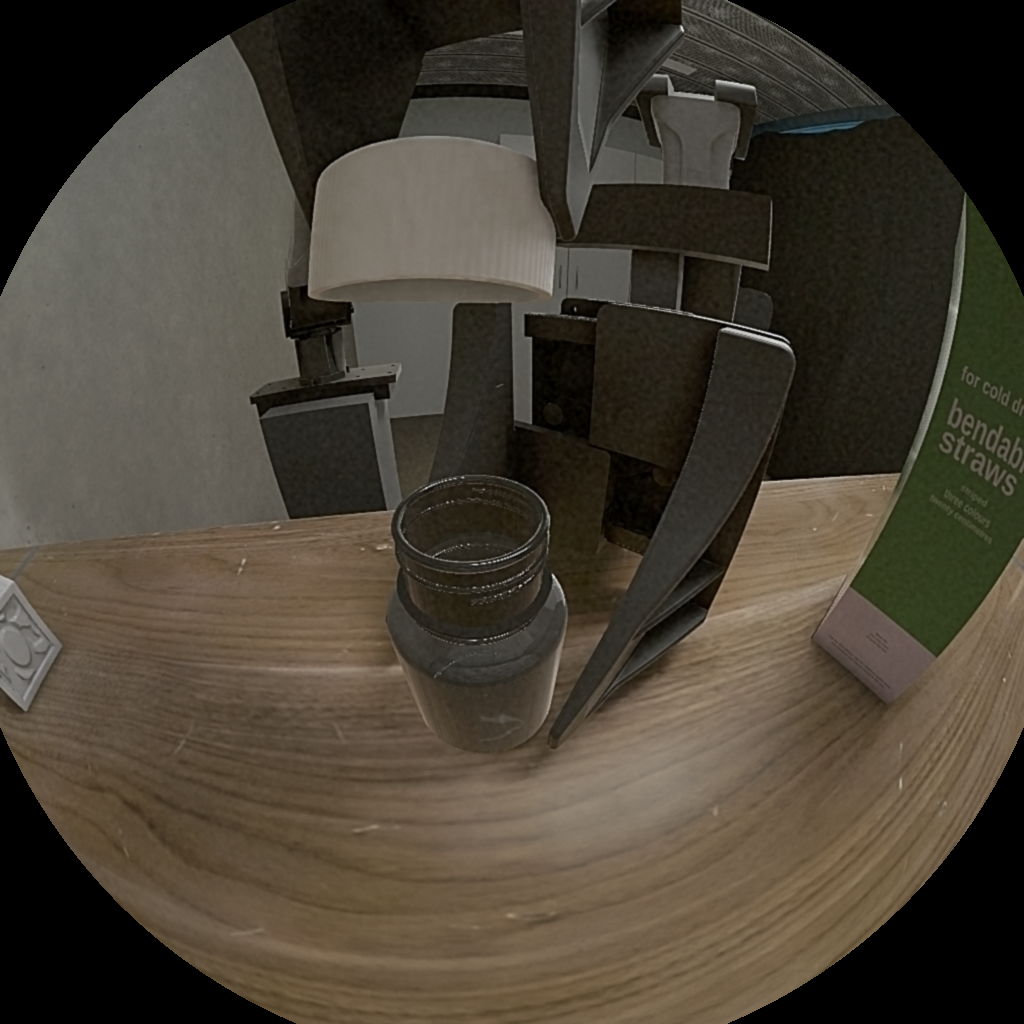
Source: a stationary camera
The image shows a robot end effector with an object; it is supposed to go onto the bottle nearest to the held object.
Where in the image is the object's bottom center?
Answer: (429,293)

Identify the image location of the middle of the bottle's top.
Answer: (469,512)

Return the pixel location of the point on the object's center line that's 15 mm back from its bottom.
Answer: (436,205)

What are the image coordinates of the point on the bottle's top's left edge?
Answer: (389,519)

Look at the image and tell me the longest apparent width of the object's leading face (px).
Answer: 243 px

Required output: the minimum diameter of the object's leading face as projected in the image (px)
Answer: 26 px

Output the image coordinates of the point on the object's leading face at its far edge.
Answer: (432,302)

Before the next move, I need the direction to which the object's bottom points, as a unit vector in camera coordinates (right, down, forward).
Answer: [-0.07, 0.89, 0.44]

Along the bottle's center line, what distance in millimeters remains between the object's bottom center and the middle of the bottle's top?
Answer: 43.3 mm

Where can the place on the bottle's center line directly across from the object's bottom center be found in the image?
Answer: (460,291)

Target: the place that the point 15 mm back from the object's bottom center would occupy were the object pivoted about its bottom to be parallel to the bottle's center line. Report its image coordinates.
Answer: (428,202)

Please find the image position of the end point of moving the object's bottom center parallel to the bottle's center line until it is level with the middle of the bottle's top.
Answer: (446,521)

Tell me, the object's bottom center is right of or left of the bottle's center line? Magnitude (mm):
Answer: left, 4.8 mm

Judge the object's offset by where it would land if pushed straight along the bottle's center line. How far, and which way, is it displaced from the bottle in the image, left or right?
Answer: 4.8 mm left

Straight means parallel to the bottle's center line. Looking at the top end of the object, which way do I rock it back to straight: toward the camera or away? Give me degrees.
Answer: Toward the camera, 8°

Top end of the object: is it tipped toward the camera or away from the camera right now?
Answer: away

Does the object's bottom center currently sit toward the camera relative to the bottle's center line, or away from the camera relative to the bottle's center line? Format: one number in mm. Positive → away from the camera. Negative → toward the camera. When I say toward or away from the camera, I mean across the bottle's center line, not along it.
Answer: -2.3

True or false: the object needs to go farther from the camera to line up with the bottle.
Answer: True

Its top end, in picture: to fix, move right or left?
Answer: left

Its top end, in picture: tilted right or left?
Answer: right
